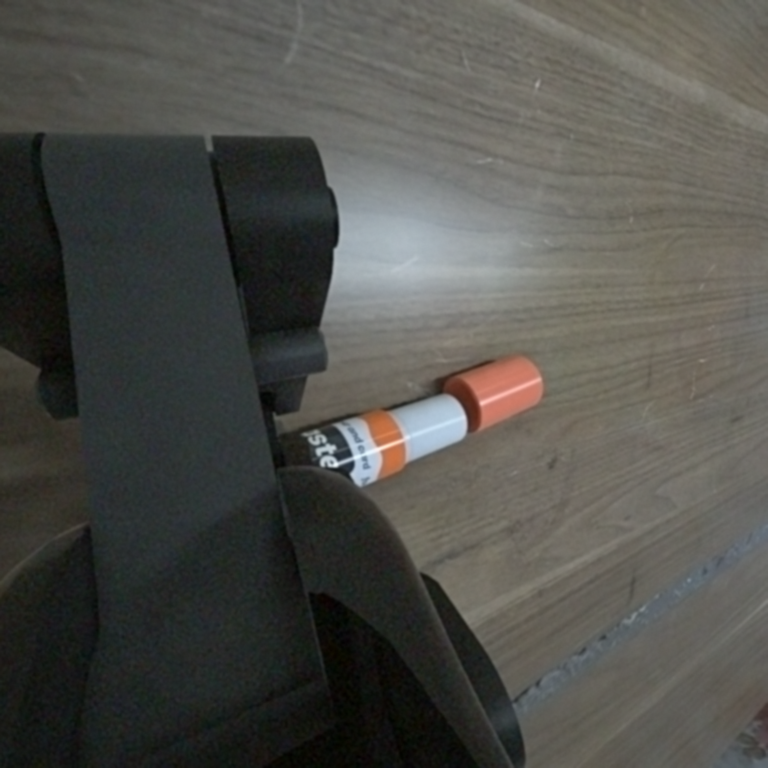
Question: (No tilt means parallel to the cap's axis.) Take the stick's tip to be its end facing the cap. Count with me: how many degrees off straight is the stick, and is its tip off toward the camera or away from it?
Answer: 7 degrees, away from the camera.
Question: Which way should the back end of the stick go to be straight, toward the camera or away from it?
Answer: Away from the camera, by 7°.
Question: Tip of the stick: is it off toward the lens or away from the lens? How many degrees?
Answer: Away from the lens, 7°
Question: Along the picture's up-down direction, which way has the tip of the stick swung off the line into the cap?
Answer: Downward
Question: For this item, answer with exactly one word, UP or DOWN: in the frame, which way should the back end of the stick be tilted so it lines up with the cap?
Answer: DOWN
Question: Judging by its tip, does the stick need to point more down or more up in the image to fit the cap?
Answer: up
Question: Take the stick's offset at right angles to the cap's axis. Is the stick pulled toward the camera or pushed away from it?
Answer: pushed
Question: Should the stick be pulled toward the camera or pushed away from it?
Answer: pulled
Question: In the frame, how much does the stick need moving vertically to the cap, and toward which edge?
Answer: 3 mm, toward the top edge
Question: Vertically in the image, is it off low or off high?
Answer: Low
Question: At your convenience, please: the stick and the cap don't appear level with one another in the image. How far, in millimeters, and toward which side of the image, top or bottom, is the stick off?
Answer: Toward the bottom, 3 mm
